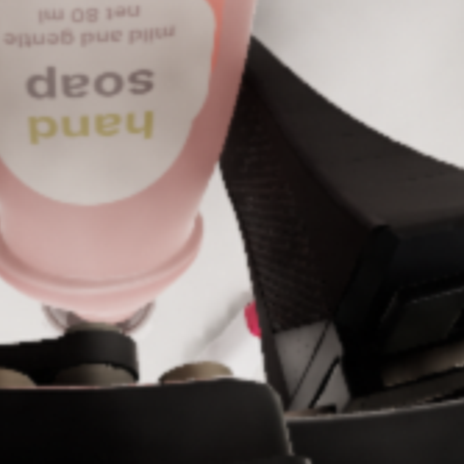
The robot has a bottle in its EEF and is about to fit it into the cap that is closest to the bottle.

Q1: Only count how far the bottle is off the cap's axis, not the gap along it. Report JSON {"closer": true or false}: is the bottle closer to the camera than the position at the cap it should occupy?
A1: {"closer": true}
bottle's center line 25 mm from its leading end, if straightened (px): (105, 228)
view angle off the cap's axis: 34 degrees
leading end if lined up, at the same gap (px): (98, 287)
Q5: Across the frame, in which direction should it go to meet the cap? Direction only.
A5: left
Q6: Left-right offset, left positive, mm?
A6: -1.6 mm
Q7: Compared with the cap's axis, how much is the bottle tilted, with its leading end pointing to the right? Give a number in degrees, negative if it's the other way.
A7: 0
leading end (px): (105, 291)
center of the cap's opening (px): (98, 294)
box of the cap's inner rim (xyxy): [48, 257, 147, 335]
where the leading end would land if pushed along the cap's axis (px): (105, 298)
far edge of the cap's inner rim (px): (98, 256)
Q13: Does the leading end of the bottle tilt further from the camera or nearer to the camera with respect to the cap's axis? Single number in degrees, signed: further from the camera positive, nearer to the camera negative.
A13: +1
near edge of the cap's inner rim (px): (98, 335)
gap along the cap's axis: 3.4 mm
